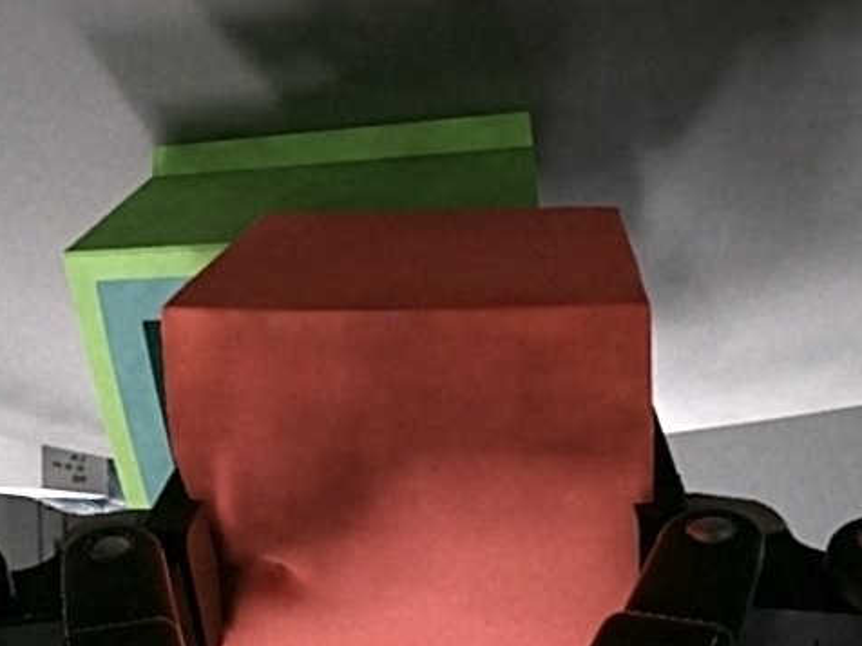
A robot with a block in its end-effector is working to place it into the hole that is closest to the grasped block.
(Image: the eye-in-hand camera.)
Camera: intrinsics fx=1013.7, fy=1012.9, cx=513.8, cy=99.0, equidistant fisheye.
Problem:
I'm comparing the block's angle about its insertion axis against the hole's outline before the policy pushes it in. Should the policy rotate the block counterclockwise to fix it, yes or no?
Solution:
Yes.
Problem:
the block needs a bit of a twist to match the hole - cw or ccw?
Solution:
ccw
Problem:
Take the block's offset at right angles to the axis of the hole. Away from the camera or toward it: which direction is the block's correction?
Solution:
Away from the camera.
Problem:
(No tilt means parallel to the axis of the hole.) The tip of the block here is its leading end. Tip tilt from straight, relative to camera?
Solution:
5° away from the camera.
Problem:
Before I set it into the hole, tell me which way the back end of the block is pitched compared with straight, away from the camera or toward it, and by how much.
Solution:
Toward the camera by 5°
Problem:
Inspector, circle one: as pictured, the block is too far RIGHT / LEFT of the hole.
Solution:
Right
